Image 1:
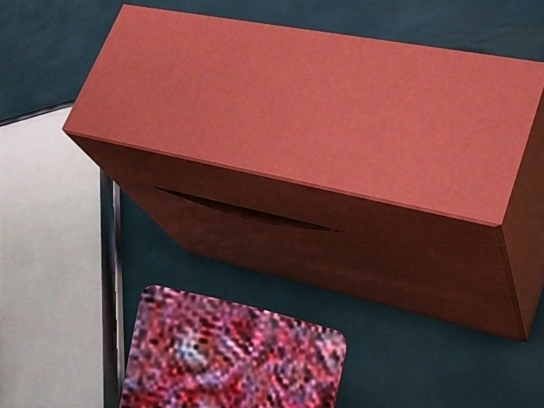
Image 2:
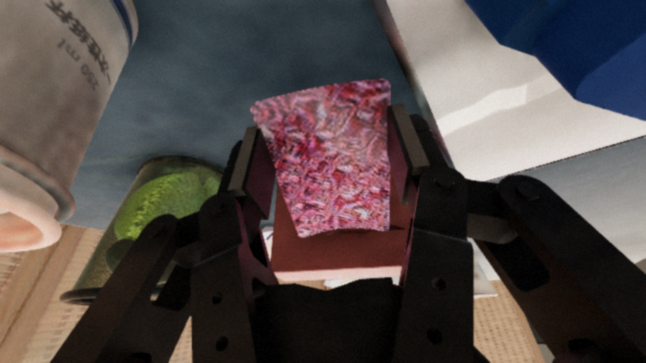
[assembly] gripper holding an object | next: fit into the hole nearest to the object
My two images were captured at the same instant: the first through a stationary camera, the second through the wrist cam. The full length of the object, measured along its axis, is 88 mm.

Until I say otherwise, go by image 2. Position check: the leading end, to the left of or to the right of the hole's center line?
left

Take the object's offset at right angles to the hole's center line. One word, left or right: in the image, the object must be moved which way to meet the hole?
right

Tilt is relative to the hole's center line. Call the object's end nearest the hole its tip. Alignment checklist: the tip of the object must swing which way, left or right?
left

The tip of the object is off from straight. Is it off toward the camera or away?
toward

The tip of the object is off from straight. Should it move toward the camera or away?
away

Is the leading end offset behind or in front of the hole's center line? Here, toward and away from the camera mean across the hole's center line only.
in front
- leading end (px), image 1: [245, 306]
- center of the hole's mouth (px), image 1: [250, 214]
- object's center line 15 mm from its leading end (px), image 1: [234, 367]
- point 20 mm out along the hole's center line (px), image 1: [222, 282]
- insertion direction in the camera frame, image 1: [0.35, -0.88, 0.31]
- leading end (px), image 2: [343, 231]
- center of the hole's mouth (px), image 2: [363, 226]
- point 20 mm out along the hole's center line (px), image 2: [364, 216]
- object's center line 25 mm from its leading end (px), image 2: [338, 203]
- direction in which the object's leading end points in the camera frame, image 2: [0.17, 0.77, 0.61]
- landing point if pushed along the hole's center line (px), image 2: [345, 243]
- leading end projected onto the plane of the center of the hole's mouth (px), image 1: [285, 207]
